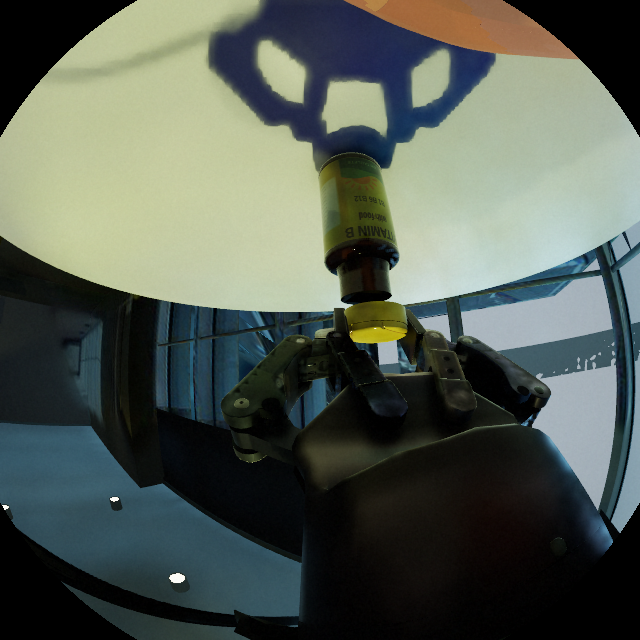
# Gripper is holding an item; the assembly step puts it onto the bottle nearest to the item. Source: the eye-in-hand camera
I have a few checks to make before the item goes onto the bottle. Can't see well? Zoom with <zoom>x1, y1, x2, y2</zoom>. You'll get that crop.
<zoom>320, 260, 420, 360</zoom>
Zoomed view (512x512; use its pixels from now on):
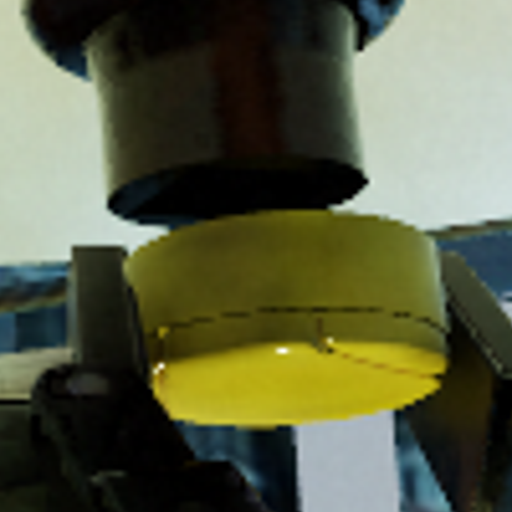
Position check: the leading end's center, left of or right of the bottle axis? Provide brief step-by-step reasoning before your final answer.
Leading end at (279, 264), bottle at (236, 195)
Gap along the axis ≈ 7.7 mm
Pushed straight on, it lands at (273, 205)
Its miss has a component of 35.2 px right
Scale that way ≈ 8.05 px/mm
Offset = 35.2 / 8.05 = 4.4 mm
So: right
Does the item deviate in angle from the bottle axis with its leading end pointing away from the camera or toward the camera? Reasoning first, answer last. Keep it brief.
If it were straight, the item would be seen about 78° from end-on
It's seen about 73° from end-on
Its rear end leans 78 - 73 = 5° toward the camera, so its leading end points away from the camera
So: away
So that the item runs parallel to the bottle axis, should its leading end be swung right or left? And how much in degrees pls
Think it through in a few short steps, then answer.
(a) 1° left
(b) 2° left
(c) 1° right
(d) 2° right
Leading end at (279, 264)
10 mm back along its center line: (284, 342)
If it were straight, that would be at (287, 343)
The difference has a component of 2.5 px left
At about 8.1 px/mm, that's 2.5 / 8.1 = 0.3 mm
Its rear end leans asin(0.3 / 10) = 2° that way, so its leading end points right
So: b
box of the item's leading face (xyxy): [122, 210, 435, 307]
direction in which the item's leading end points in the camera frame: [0.00, -0.96, 0.27]
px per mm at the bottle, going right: 8.2
